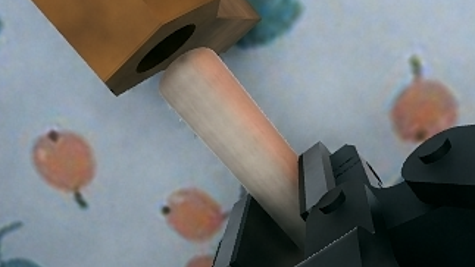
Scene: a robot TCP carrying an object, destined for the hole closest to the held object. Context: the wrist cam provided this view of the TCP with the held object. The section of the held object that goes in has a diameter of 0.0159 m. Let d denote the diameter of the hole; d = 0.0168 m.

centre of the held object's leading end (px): (175, 59)
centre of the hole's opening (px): (166, 48)
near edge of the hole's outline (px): (160, 41)
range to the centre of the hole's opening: 11.4 cm
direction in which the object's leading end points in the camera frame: [-0.61, -0.73, -0.30]
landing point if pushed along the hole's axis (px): (167, 50)
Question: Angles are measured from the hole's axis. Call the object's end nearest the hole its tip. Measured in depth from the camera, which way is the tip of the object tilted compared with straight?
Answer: Toward the camera
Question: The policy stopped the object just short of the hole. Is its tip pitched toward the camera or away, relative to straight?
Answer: Its tip is pitched toward the camera.
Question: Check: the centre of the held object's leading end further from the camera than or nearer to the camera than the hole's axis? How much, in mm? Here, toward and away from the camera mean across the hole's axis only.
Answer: 1.7 mm further
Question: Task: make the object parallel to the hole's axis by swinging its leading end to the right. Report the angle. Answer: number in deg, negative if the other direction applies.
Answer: +1
